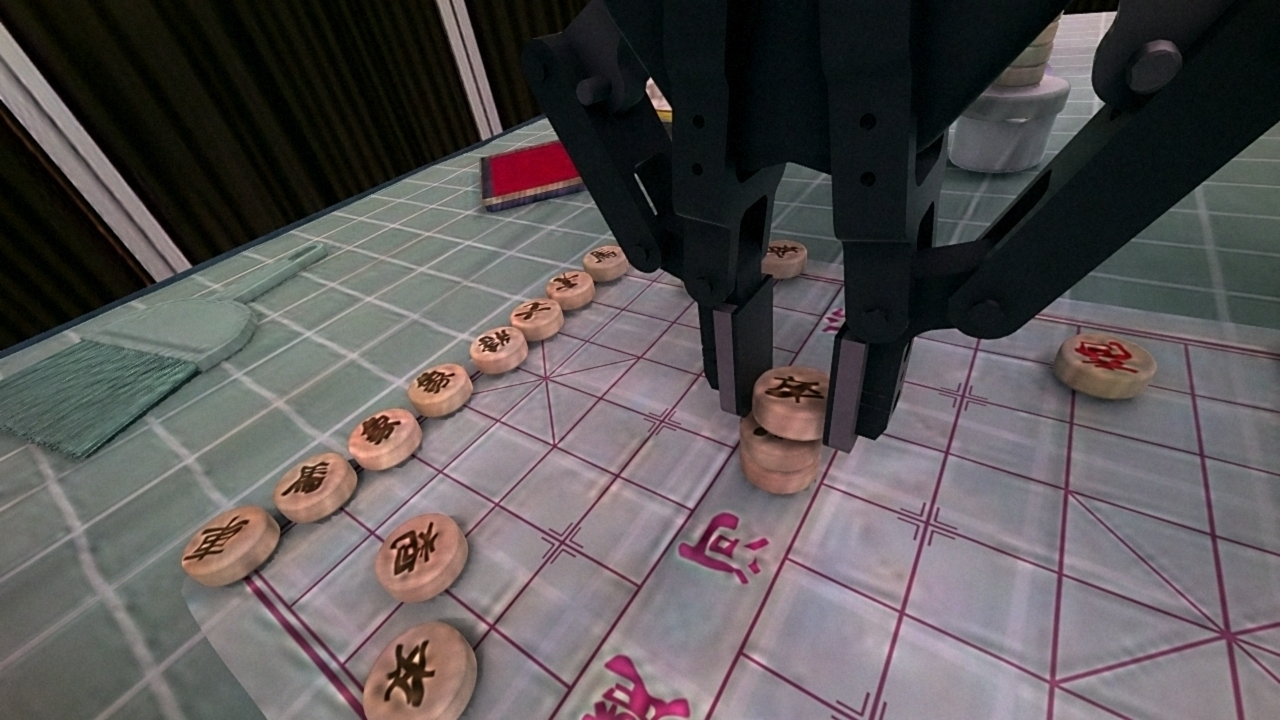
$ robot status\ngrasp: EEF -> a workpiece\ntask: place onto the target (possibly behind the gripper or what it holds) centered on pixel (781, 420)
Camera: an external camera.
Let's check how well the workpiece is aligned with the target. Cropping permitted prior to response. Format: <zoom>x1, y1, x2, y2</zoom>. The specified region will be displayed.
<zoom>680, 280, 900, 500</zoom>
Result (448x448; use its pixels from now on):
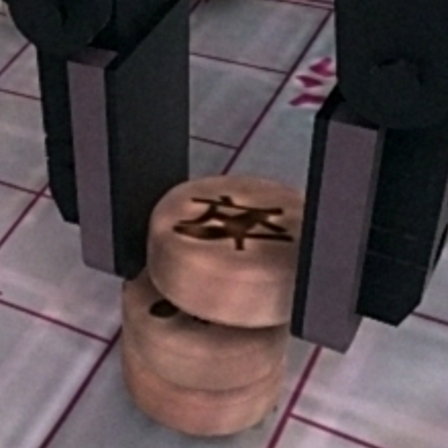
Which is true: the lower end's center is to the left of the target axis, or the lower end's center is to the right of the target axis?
right
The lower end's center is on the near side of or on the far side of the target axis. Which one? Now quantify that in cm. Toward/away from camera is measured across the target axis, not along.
near side, 0.20 cm
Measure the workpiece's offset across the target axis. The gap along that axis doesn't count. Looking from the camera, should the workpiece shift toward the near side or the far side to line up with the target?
Far side
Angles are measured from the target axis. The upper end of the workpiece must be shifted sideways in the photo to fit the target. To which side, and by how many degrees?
Left, 2.7°
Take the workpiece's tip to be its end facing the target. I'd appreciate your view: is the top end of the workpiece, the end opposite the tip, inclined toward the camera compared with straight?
No
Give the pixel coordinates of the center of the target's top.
(206, 286)
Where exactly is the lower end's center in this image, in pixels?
(235, 275)
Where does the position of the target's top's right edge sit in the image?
(294, 292)
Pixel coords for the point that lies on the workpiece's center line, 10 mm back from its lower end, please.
(241, 217)
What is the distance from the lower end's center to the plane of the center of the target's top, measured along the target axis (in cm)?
0.48 cm
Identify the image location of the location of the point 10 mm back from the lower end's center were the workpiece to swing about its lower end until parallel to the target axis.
(238, 224)
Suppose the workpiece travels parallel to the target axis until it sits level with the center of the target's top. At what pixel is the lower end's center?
(234, 298)
